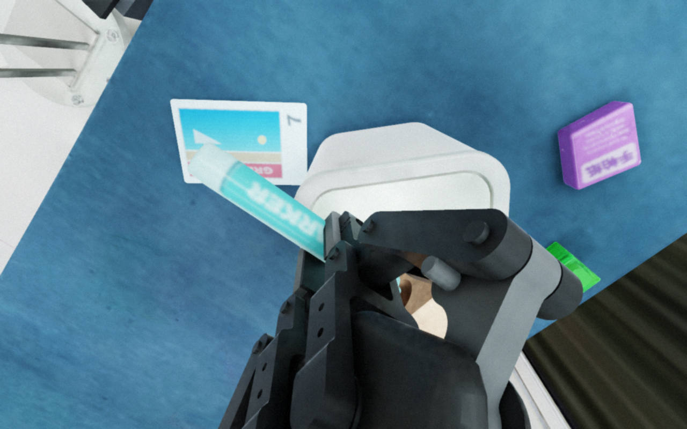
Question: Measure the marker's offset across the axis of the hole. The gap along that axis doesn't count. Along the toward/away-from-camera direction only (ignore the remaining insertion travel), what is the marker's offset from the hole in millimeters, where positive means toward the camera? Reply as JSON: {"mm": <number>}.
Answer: {"mm": 1.8}
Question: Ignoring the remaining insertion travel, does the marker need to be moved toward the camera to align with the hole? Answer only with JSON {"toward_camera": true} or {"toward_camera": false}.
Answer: {"toward_camera": false}
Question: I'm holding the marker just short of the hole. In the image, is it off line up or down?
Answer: up
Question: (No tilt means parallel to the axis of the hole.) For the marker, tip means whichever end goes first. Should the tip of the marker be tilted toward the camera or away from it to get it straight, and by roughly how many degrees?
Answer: Toward the camera, 3°
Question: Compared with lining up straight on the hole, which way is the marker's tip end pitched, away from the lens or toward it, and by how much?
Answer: Away from the lens, 3°
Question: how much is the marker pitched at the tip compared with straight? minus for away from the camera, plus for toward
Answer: -3°
